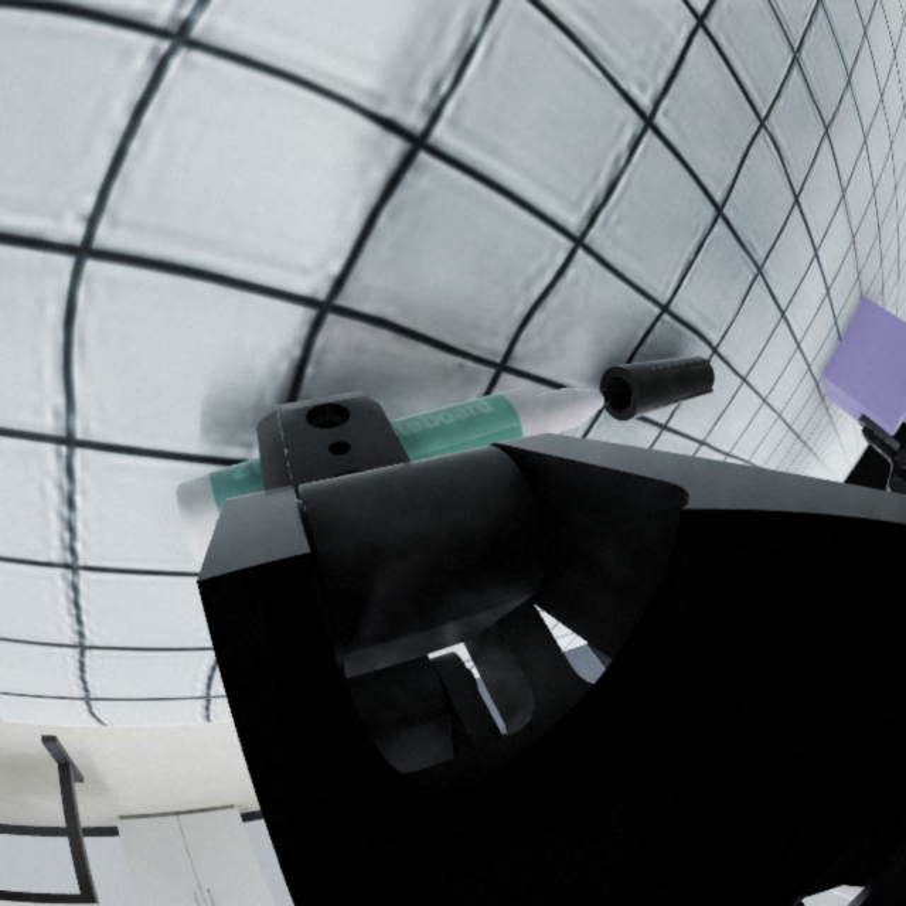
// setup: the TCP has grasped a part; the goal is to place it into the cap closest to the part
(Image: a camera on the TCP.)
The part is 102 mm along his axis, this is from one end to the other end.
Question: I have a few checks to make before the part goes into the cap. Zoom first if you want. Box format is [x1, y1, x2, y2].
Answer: [500, 290, 690, 480]
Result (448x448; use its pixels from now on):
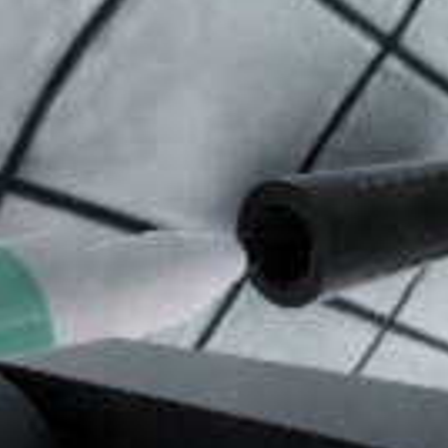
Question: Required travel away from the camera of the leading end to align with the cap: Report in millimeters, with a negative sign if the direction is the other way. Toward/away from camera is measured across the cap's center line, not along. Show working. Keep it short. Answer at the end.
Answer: Leading end at (249, 252), cap at (280, 245)
Gap along the axis ≈ 9.1 mm
Pushed straight in, it lands at (303, 239)
Its miss has a component of 23.8 px toward the camera
Scale that way ≈ 5.94 px/mm
Offset = 23.8 / 5.94 = 4.0 mm
So: 4.0
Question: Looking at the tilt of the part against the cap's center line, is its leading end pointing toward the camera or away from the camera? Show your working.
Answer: Leading end at (249, 252)
30 mm back along its center line: (41, 314)
If it were straight, that would be at (30, 303)
The difference has a component of 8.0 px toward the camera
At about 5.52 px/mm, that's 8.0 / 5.52 = 1.4 mm
Its rear end leans asin(1.4 / 30) = 3° that way, so its leading end points away from the camera
So: away
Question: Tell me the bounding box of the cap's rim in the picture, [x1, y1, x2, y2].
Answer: [250, 203, 311, 286]
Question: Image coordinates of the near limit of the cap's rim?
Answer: (310, 238)
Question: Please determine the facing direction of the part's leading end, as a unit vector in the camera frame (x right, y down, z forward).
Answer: [0.85, -0.27, 0.45]
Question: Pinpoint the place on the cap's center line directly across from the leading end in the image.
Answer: (226, 257)
